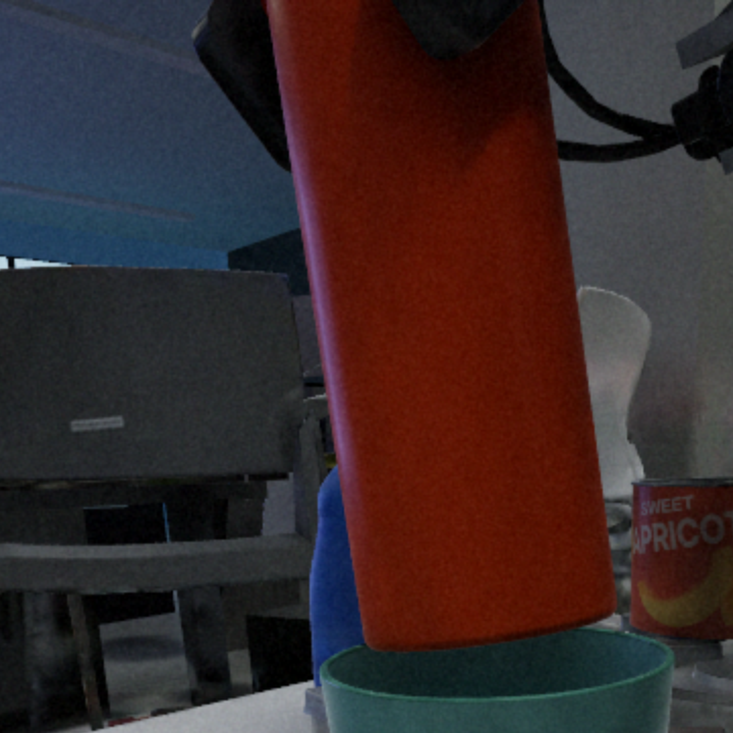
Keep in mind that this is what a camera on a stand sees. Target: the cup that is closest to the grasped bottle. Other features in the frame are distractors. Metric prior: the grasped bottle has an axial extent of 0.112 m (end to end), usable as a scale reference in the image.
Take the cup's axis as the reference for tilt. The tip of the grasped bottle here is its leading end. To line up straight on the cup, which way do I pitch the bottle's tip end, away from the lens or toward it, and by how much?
Away from the lens, 4°
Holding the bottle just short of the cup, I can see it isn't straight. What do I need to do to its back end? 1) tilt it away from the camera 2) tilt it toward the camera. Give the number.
2
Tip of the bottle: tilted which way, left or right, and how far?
6° to the right
